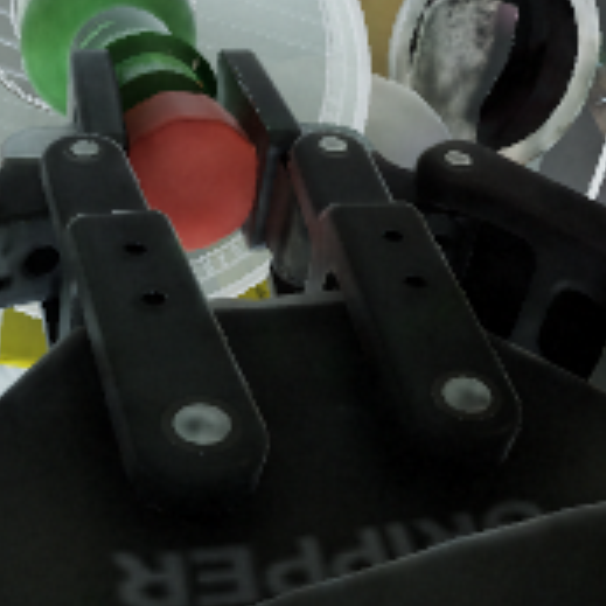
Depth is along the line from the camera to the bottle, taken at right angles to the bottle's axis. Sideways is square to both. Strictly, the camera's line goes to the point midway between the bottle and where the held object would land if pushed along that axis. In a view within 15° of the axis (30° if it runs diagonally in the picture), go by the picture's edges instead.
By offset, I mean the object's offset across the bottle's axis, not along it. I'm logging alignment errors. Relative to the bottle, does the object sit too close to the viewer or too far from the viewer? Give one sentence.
It sits too far from the viewer.
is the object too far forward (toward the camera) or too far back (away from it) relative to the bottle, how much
too far back, 5.1 mm
